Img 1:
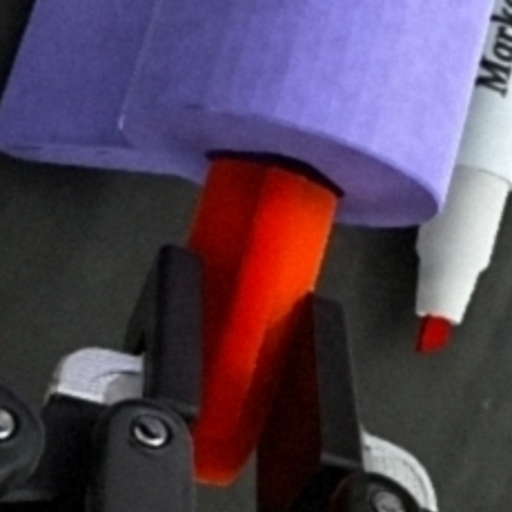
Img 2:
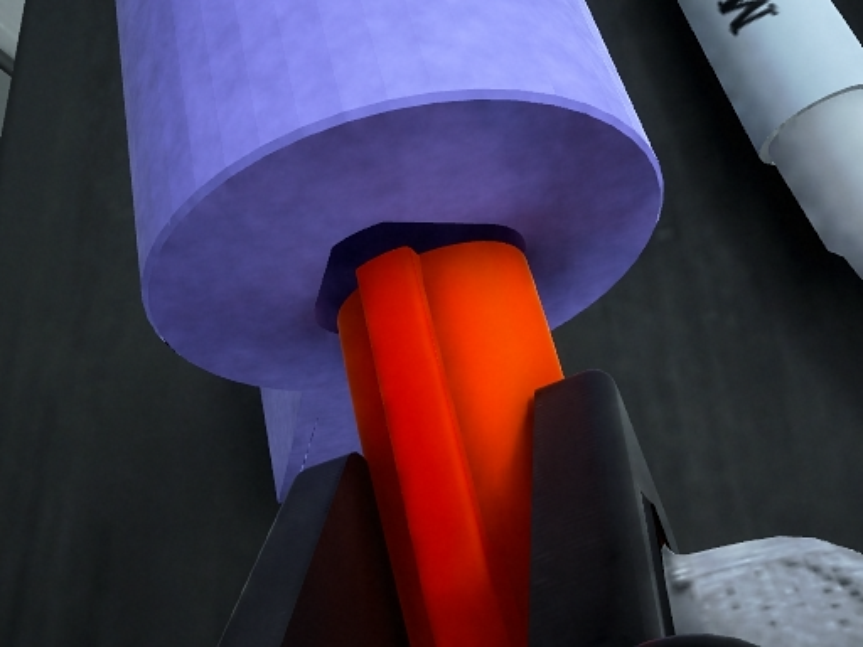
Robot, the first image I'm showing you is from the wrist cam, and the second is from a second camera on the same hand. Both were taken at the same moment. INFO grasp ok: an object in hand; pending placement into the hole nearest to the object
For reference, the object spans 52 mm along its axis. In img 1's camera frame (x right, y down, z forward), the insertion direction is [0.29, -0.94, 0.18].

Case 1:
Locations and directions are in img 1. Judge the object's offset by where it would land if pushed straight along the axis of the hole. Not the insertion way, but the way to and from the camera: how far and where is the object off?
1.8 mm too far from the camera
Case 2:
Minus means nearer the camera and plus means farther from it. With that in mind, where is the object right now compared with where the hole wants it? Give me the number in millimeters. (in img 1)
+1.8 mm
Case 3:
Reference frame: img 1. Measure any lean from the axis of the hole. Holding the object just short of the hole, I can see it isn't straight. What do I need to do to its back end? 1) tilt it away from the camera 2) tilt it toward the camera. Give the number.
1
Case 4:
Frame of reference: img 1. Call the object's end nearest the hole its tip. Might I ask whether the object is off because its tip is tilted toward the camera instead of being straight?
No
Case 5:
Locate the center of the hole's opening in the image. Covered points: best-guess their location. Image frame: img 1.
(275, 173)
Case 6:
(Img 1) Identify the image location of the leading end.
(274, 180)
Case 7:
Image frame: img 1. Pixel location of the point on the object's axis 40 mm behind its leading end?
(210, 406)
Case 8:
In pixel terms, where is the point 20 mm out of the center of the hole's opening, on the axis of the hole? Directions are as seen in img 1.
(243, 285)
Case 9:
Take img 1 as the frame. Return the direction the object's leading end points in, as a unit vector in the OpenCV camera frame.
[0.29, -0.93, 0.22]
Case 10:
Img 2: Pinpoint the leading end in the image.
(426, 290)
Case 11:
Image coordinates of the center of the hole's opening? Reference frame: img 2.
(414, 281)
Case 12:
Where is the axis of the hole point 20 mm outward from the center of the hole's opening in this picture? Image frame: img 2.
(459, 452)
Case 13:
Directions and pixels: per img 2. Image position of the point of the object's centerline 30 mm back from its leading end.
(493, 560)
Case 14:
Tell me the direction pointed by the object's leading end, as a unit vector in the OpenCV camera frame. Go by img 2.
[-0.21, -0.86, 0.47]
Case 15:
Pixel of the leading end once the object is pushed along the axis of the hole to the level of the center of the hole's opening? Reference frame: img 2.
(425, 284)
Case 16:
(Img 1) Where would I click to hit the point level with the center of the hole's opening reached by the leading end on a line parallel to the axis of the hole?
(275, 176)
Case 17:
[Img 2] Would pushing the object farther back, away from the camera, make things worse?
Yes
